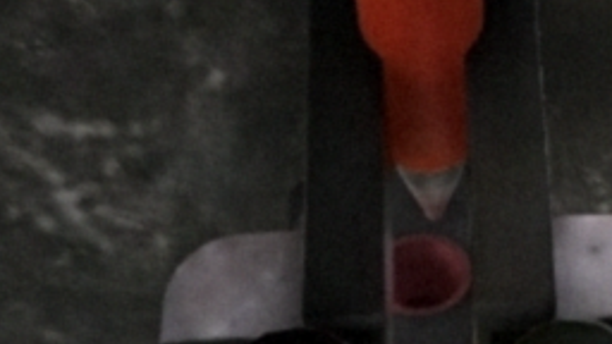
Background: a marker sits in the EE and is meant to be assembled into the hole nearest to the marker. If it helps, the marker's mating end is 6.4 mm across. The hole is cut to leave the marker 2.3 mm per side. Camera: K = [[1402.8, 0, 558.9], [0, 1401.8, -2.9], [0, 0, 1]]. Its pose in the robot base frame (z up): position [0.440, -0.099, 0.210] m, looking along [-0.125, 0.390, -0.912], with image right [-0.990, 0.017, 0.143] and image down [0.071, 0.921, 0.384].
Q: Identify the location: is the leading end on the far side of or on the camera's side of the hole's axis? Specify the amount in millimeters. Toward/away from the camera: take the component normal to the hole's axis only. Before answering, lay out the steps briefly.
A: Leading end at x=434, y=215, hole at x=420, y=273
Gap along the axis ≈ 10.6 mm
Pushed straight in, it lands at x=437, y=272
Its miss has a component of 0.2 px away from the camera
Scale that way ≈ 6.16 px/mm
Offset = 0.2 / 6.16 = 0.0 mm
Answer: 0.0 mm

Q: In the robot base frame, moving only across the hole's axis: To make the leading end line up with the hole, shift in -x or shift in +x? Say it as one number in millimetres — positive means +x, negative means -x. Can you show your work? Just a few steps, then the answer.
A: Move right ≈ -2.1 mm, along [-1.00, 0.01, 0.03]
Move away from the camera ≈ 0.0 mm, along [-0.03, -0.28, -0.96]
x: -2.1 × -1.0 + 0.0 × -0.03 = 2.1 mm
Answer: +2.1

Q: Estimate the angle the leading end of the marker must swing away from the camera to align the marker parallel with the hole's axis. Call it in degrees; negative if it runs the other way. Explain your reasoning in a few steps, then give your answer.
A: If it were straight, the marker would be seen about 42° from end-on
It's seen about 26° from end-on
Its back end leans 42 - 26 = 16° towards the camera, so its leading end points away from the camera
Answer: -16

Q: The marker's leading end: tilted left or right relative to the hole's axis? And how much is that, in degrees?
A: right, 1°

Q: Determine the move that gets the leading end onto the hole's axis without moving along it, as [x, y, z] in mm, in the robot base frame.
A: [2.1, 0.0, 0.0]

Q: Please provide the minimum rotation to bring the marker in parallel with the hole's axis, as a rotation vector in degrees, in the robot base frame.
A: [16, 0, -1]

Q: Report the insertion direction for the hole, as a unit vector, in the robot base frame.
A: [0.00, 0.96, -0.28]

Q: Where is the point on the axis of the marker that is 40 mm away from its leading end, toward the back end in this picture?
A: x=422, y=36

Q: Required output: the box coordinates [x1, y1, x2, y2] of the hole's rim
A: [377, 240, 464, 308]

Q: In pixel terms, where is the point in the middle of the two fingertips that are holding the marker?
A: x=425, y=37

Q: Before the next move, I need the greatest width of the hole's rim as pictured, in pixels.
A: 87 px

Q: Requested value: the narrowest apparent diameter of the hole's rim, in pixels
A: 67 px

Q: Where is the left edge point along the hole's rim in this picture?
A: x=376, y=276

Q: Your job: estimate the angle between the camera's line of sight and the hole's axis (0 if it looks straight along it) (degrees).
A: 40°

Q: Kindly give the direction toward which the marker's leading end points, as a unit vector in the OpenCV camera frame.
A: [-0.04, 0.57, 0.82]

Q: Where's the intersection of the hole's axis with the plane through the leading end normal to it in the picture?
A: x=417, y=217
